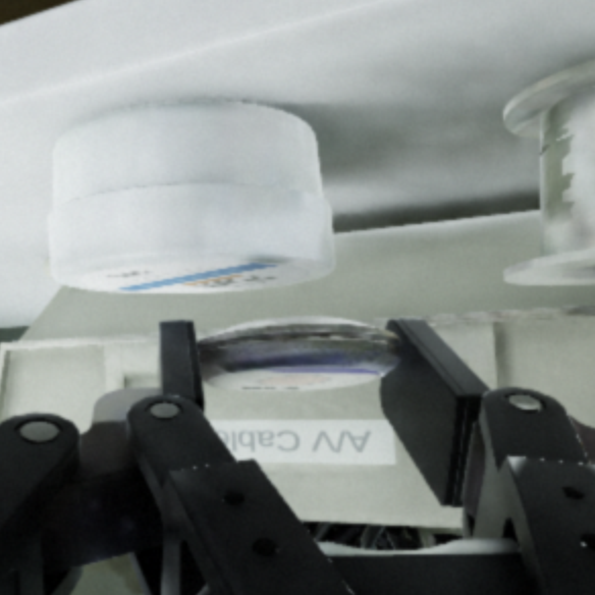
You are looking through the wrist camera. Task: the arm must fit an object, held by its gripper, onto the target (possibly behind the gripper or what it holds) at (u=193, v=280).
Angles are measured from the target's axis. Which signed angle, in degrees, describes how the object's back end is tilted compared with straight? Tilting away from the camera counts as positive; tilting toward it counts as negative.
-8.0°
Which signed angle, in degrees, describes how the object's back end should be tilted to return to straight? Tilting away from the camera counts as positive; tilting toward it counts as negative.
+8.0°
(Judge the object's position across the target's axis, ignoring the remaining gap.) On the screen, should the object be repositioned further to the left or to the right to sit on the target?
It should be repositioned further to the left.
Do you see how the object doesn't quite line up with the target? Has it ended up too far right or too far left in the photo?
It's ended up too far right.
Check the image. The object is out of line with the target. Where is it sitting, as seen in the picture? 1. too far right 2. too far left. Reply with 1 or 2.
1
